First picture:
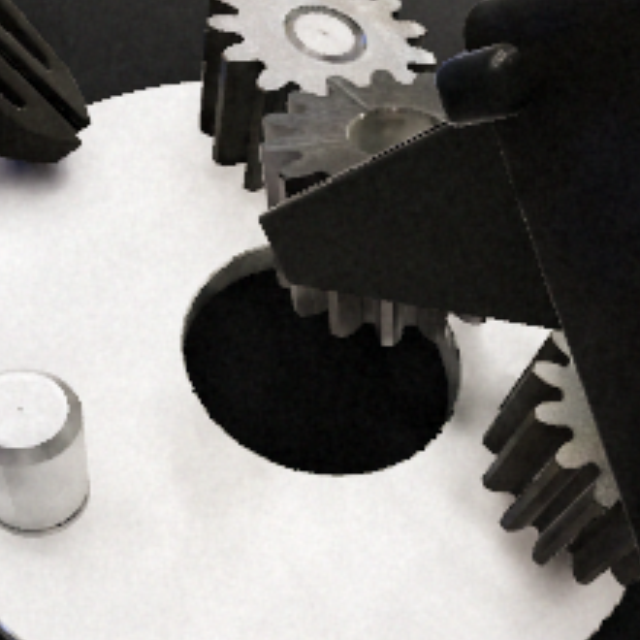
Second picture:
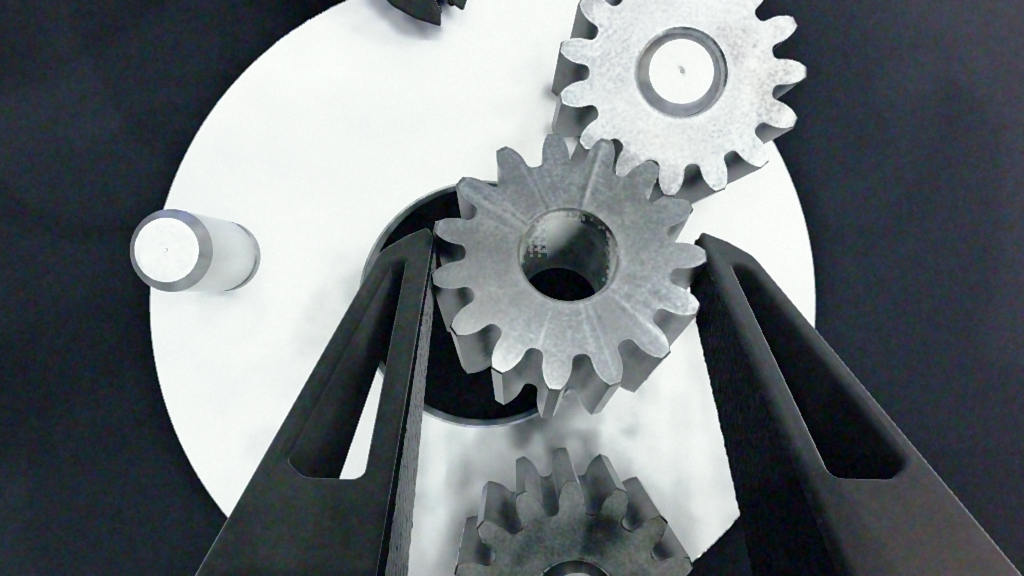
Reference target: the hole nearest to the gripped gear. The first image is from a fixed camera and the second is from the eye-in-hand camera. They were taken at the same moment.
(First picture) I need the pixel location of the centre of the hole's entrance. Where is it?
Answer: (328, 350)
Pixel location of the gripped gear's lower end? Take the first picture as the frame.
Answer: (397, 266)
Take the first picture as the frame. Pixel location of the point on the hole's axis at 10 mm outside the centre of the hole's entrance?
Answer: (338, 318)
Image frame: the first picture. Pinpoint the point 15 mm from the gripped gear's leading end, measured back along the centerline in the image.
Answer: (396, 194)
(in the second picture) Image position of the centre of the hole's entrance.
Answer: (481, 304)
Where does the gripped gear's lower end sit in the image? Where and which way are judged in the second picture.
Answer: (558, 305)
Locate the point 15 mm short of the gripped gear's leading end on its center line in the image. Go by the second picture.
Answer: (563, 278)
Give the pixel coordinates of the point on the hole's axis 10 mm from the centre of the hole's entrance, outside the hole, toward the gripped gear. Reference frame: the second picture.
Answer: (479, 305)
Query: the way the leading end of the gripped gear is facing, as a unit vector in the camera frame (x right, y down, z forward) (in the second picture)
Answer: [0.00, 0.32, 0.95]
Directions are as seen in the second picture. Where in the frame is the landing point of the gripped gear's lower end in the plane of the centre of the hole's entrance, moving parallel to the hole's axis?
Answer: (554, 303)
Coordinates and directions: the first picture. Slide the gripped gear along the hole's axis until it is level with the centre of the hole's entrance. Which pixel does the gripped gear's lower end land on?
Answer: (381, 308)
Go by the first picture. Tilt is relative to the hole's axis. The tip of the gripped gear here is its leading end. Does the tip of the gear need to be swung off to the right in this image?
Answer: No.
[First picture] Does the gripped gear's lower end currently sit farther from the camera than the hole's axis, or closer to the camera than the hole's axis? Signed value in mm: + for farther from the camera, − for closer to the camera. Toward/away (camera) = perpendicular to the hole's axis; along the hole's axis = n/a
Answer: +13
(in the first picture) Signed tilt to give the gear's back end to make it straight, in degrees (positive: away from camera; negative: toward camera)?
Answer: -9°
